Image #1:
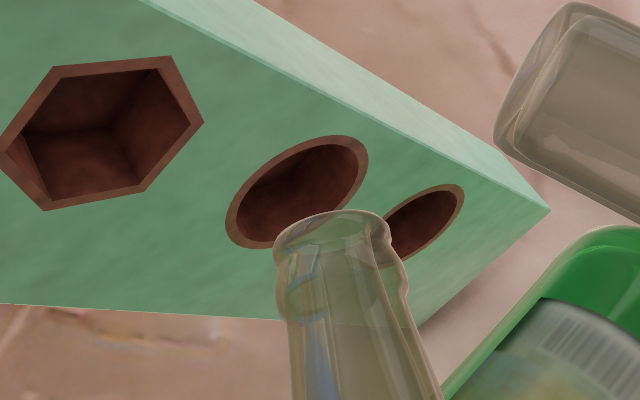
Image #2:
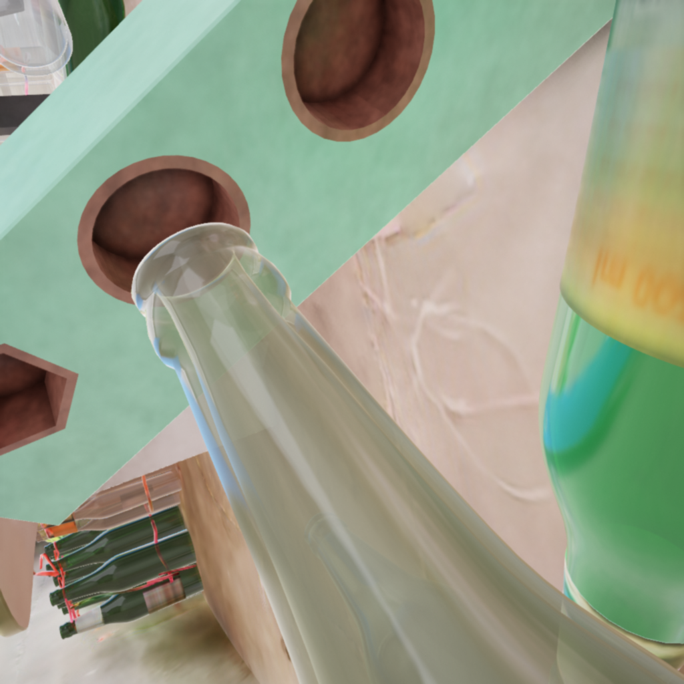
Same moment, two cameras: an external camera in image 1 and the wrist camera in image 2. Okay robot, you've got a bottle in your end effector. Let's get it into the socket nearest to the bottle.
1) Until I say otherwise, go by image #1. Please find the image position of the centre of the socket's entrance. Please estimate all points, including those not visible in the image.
(299, 195)
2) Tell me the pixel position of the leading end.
(328, 233)
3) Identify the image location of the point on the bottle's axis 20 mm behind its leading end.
(347, 317)
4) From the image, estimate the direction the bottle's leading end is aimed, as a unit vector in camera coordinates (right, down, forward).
[-0.19, -0.88, 0.43]
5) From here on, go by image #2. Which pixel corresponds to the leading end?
(190, 264)
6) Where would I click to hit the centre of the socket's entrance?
(170, 237)
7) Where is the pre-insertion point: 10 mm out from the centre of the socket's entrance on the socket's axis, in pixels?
(185, 262)
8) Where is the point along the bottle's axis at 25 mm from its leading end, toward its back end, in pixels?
(250, 360)
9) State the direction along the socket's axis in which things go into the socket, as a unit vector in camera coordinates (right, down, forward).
[-0.50, -0.63, 0.59]
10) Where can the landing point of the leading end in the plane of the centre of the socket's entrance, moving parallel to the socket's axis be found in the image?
(172, 234)
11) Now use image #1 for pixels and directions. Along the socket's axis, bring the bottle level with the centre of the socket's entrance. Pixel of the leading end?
(302, 194)
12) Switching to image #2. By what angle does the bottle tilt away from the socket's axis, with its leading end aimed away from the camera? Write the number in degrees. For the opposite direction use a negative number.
-20
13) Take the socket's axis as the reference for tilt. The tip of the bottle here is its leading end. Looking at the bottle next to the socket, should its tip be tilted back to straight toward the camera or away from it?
Its tip should be tilted back away from the camera.
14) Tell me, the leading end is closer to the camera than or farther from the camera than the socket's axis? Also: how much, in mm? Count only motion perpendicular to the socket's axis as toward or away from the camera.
0.7 mm closer
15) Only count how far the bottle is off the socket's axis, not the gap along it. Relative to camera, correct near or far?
Far
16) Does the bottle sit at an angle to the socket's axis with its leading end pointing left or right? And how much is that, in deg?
1 degree left
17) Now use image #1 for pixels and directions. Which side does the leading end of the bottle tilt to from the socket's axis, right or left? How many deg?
20 degrees right
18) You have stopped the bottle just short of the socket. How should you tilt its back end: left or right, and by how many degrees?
Right, 20°
